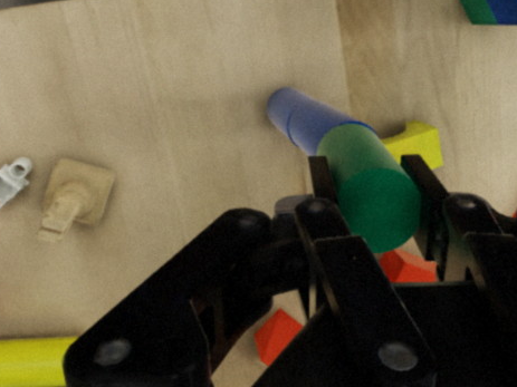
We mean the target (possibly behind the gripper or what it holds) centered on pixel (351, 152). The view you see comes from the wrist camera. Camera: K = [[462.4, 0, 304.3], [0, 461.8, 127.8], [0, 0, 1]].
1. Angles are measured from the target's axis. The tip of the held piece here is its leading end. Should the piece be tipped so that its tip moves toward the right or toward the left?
Its tip should move toward the left.
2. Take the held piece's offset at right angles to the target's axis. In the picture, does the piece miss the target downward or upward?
It misses upward in the picture.
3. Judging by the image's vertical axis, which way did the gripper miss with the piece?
Up
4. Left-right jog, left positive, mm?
-3.6 mm
